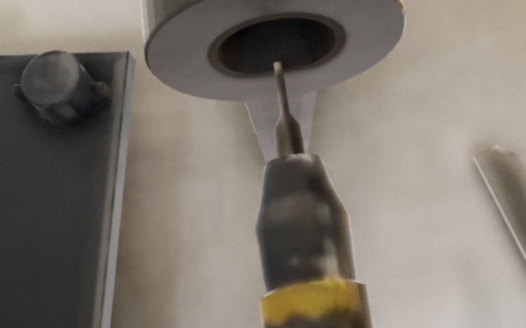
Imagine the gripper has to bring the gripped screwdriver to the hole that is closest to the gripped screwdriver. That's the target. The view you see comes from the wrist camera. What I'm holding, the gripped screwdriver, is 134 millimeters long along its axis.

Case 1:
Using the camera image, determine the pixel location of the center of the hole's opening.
(276, 48)

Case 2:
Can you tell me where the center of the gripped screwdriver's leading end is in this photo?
(277, 63)

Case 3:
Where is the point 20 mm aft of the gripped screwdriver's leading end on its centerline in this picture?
(295, 184)

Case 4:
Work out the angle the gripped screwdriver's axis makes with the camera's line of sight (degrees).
65

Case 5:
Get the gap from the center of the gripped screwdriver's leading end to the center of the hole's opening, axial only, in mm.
1.5

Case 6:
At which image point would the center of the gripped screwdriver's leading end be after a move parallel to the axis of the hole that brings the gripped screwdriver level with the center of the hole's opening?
(276, 55)

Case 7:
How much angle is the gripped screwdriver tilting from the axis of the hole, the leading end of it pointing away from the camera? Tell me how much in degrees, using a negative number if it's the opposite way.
0

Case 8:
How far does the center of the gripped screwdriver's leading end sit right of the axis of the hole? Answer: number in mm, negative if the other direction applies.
-0.3

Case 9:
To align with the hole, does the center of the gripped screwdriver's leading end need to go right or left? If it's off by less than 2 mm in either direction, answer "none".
none

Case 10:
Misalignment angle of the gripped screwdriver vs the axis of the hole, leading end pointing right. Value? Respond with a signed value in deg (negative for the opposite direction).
+1

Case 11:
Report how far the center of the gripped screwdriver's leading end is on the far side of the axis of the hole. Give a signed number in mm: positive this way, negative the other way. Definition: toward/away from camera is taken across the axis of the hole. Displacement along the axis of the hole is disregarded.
+2.3
